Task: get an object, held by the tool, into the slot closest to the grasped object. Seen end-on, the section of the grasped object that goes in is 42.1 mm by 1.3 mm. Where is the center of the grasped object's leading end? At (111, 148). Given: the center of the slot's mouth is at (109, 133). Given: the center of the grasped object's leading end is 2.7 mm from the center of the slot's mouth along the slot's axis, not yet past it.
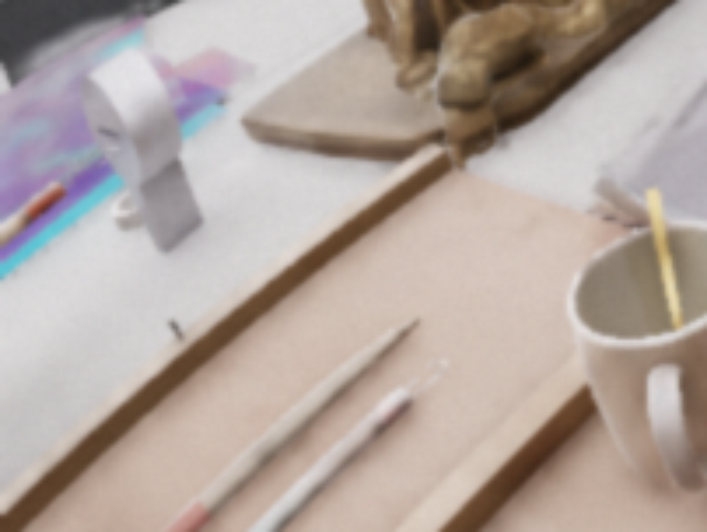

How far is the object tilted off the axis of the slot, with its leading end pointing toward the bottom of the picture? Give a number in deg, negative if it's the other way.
-1
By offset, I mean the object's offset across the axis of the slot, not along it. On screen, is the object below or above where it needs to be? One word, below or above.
below
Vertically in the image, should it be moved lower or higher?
Higher
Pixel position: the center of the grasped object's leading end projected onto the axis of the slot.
(106, 135)
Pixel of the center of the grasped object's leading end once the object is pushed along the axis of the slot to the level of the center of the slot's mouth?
(114, 146)
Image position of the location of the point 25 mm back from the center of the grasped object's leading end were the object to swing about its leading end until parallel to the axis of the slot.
(85, 168)
